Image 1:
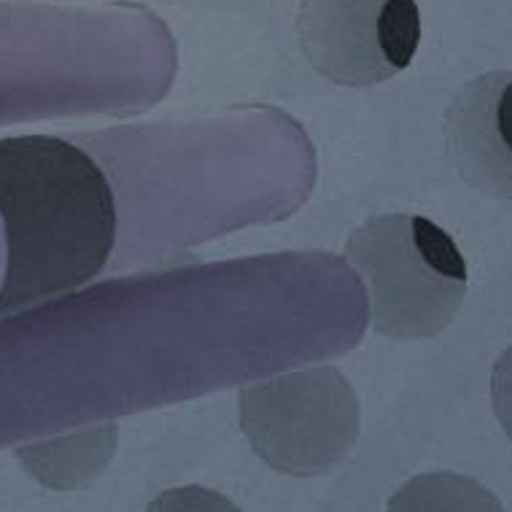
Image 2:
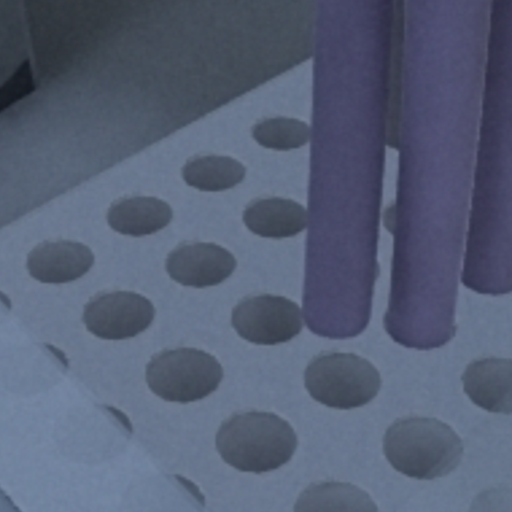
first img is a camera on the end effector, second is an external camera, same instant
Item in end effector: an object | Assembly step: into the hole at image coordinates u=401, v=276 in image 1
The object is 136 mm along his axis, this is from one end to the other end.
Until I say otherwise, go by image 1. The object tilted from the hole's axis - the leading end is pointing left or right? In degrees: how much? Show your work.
Leading end at x=323, y=303
30 mm back along its center line: x=124, y=345
If it were straight, that would be at x=240, y=358
The difference has a component of 120.3 px left
At about 15.52 px/mm, that's 120.3 / 15.52 = 7.8 mm
Its rear end leans asin(7.8 / 30) = 15° that way, so its leading end points right
Answer: 15 deg right

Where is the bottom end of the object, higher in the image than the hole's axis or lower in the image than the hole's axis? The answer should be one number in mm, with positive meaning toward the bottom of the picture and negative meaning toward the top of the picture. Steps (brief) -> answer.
Leading end at x=323, y=303, hole at x=401, y=276
Gap along the axis ≈ 3.3 mm
Pushed straight in, it lands at x=331, y=298
Its miss has a component of 25.3 px toward the bottom of the picture
Scale that way ≈ 13.2 px/mm
Offset = 25.3 / 13.2 = 1.9 mm
Answer: 1.9
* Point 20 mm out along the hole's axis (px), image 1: x=360, y=306
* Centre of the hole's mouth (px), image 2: x=342, y=377
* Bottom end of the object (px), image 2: x=335, y=324
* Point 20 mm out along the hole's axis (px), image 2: x=348, y=256
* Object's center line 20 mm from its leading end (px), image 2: x=346, y=174
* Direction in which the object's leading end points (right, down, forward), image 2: [0.06, 0.85, 0.52]
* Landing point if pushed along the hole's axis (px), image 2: x=334, y=342
